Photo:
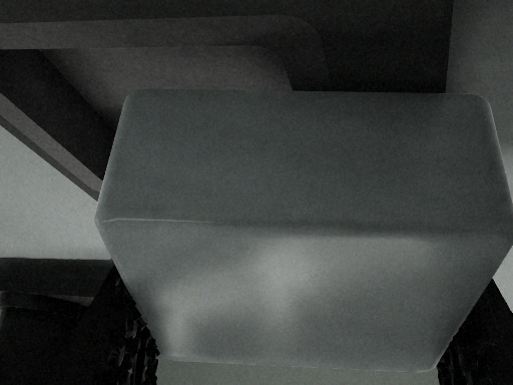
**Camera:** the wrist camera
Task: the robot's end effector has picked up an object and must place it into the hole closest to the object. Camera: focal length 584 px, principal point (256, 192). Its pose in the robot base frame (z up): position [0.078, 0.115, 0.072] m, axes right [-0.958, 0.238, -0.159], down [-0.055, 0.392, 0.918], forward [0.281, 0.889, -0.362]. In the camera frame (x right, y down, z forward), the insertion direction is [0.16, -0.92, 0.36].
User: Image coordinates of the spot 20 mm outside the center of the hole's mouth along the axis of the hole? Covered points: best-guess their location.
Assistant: (146, 225)

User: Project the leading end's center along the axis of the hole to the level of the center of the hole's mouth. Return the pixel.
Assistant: (306, 153)

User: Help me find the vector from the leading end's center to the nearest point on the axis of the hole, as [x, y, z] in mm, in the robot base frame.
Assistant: [28.6, -5.9, 0.0]

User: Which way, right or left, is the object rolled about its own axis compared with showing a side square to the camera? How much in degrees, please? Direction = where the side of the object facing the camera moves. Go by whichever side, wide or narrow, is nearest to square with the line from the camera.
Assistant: 0 degrees

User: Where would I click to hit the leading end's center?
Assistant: (300, 197)

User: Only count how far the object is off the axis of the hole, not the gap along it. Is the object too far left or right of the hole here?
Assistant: right

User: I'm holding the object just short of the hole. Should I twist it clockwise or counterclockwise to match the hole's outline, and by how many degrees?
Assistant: Counterclockwise, 10 degrees.

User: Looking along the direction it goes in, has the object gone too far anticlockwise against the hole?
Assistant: No

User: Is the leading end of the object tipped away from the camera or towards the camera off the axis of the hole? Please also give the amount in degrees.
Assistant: 14 degrees away

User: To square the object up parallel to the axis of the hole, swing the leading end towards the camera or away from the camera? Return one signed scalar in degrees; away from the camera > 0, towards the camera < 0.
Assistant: -14

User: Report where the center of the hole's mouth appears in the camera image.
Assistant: (168, 135)

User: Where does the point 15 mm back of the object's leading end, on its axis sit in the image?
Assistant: (298, 264)

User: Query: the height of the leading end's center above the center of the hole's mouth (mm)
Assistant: 9.9

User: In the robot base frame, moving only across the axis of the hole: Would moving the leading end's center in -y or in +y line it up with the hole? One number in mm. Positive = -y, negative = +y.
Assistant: 5.9

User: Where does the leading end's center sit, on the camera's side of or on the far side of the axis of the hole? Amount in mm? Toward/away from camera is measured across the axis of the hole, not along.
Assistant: 4.5 mm to the camera's side

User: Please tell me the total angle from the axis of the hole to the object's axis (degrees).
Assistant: 15
